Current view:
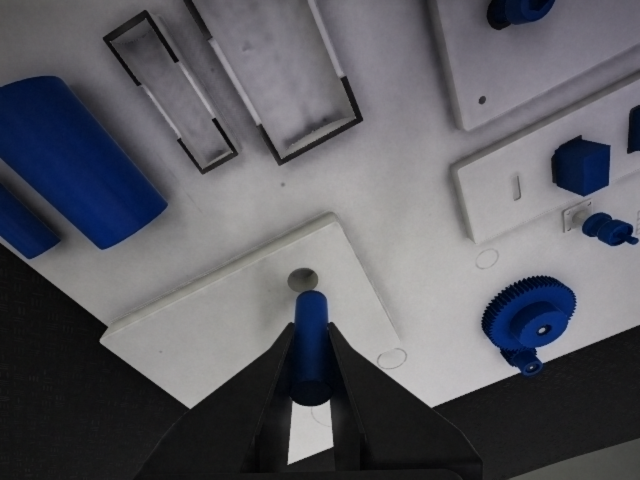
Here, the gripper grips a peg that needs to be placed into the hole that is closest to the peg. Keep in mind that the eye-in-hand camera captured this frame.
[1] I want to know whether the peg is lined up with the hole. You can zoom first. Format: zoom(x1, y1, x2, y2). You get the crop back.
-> zoom(210, 220, 400, 410)
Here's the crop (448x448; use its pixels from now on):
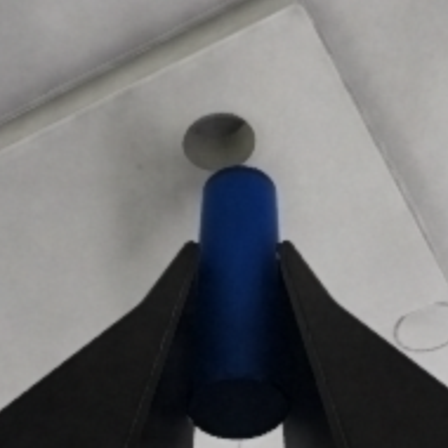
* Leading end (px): (239, 193)
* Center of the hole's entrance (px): (219, 143)
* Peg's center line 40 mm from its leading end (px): (239, 356)
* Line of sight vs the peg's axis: 41°
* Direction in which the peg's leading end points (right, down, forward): [-0.03, -0.48, 0.88]
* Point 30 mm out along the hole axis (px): (229, 236)
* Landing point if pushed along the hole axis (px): (233, 150)
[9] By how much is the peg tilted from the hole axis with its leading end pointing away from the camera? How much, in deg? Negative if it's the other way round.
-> 1
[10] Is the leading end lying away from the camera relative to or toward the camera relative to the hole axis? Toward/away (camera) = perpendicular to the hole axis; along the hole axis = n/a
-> Away
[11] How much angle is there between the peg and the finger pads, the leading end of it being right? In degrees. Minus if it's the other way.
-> 0
